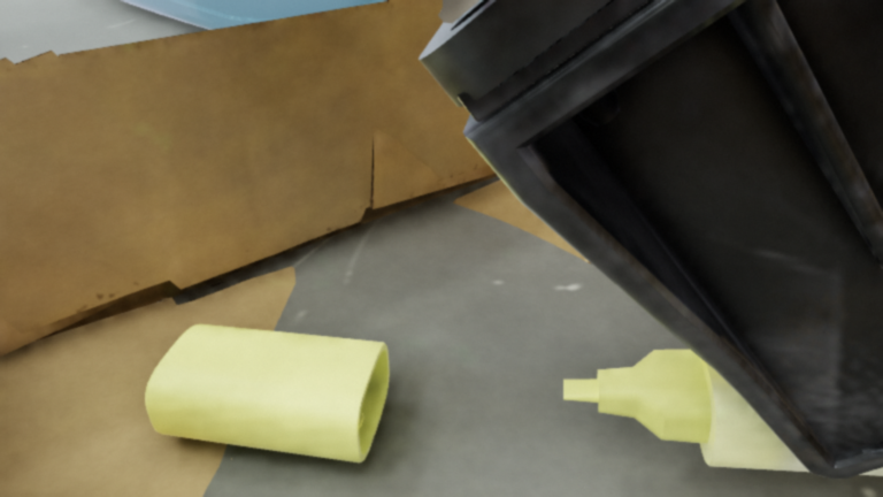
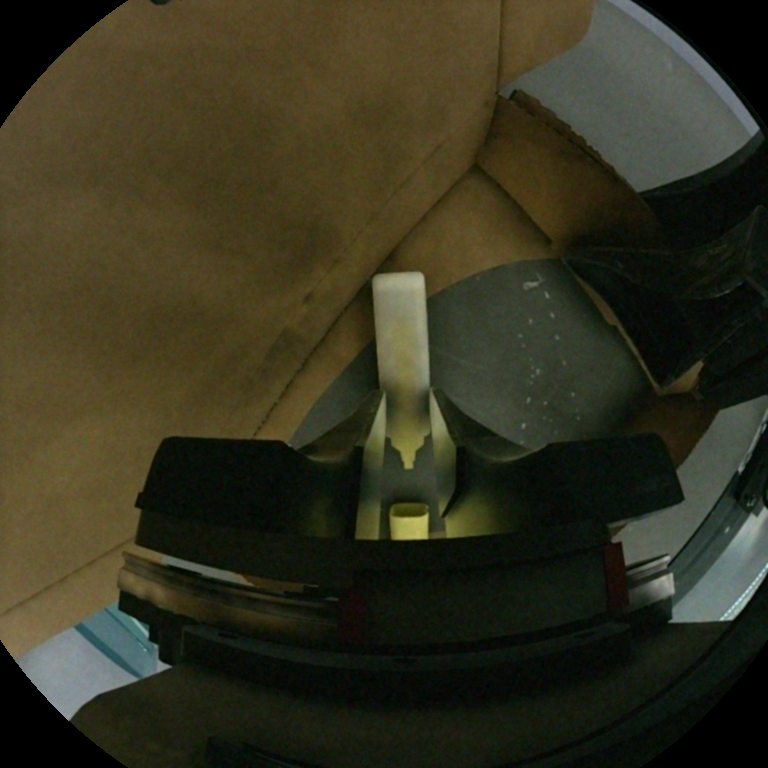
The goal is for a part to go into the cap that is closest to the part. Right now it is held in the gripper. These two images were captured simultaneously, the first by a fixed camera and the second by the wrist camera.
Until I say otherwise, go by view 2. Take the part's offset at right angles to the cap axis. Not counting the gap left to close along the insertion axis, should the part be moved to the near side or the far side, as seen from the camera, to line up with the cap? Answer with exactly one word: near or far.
far
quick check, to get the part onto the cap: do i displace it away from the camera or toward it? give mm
away from the camera, 9.0 mm
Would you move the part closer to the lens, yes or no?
No
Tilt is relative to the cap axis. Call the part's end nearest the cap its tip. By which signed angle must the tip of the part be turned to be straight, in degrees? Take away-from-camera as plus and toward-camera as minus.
-5°
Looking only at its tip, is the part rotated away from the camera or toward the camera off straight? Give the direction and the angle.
Away from the camera, 5°
